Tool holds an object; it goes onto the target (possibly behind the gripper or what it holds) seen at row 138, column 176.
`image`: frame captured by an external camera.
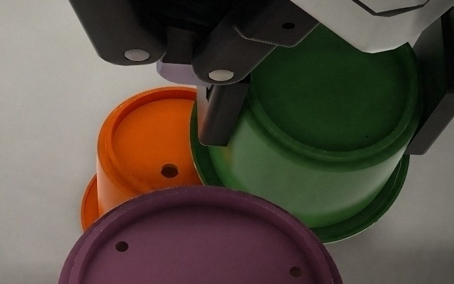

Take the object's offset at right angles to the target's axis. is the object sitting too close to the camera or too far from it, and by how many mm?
too close to the camera, 7.4 mm
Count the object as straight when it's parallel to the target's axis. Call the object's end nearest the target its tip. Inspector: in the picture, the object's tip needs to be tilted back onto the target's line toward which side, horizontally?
Right
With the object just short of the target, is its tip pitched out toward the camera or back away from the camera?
Back away from the camera
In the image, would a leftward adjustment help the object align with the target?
Yes
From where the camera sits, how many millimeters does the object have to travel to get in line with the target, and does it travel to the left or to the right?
30.7 mm, to the left
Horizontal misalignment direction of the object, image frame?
right
